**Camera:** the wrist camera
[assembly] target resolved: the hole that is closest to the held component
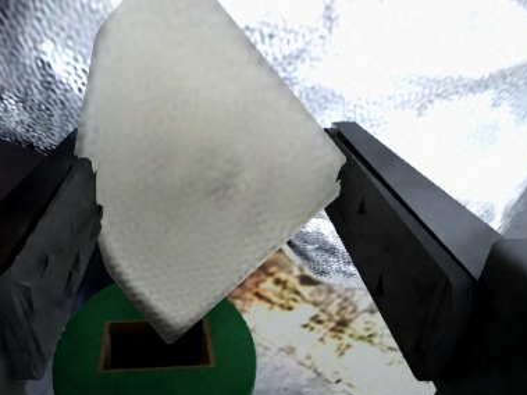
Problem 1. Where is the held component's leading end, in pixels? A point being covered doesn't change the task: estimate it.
(171, 321)
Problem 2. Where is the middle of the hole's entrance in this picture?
(157, 342)
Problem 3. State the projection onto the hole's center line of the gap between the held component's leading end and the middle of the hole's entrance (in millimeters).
7 mm
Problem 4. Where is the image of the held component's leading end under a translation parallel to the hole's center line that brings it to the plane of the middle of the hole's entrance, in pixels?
(170, 343)
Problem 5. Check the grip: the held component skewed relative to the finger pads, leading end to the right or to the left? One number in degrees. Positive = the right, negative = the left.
-5
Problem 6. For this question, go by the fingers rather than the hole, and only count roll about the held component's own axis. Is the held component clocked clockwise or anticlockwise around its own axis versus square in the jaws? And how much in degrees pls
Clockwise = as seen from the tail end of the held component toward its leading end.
0°
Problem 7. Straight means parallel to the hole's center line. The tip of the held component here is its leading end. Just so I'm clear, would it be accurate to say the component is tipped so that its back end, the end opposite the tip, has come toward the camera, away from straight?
Yes
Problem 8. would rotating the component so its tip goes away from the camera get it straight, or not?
no
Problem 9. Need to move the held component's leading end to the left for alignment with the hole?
yes
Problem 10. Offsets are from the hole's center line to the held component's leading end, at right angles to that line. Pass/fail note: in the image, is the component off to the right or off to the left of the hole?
Off to the right
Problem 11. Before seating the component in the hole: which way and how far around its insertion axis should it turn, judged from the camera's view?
counterclockwise 7°
